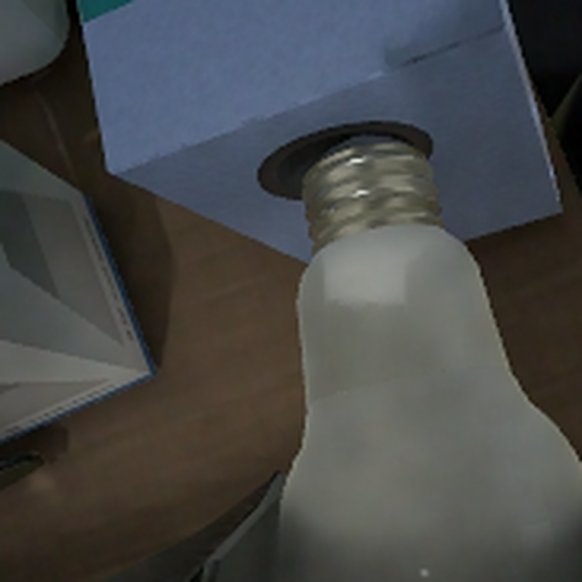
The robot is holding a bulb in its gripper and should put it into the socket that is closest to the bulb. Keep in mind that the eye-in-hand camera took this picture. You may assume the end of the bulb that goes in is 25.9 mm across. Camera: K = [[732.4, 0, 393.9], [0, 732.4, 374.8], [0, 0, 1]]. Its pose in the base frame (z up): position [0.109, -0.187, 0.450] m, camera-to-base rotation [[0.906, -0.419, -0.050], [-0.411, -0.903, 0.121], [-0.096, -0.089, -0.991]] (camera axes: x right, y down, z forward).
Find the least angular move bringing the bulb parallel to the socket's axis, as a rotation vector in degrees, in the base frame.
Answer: [1, 0, 1]
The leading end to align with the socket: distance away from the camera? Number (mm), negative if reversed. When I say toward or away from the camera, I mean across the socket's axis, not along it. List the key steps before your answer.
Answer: Leading end at (359, 145), socket at (346, 165)
Gap along the axis ≈ 1.9 mm
Pushed straight in, it lands at (357, 136)
Its miss has a component of 25.9 px toward the camera
Scale that way ≈ 2.03 px/mm
Offset = 25.9 / 2.03 = 12.8 mm
So: 12.8
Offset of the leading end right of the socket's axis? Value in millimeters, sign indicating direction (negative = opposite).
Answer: 3.5
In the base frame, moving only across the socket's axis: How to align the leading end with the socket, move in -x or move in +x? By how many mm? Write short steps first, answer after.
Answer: Move right ≈ -3.5 mm, along [0.97, -0.22, -0.07]
Move away from the camera ≈ 12.7 mm, along [-0.07, 0.01, -1.00]
x: -3.5 × 0.97 + 12.7 × -0.07 = -4.3 mm
So: -x, 4.3 mm
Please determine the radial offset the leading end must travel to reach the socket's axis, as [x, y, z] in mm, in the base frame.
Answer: [-4.3, 1.0, -12.4]
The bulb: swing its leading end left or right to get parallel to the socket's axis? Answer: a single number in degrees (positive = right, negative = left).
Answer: -1
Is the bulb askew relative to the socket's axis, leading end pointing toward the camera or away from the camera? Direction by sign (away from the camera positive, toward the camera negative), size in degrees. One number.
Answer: 1
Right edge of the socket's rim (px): (416, 150)
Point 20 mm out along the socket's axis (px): (365, 254)
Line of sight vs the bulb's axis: 65°
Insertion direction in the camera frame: [-0.21, -0.97, 0.11]
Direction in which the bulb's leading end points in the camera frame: [-0.19, -0.97, 0.13]
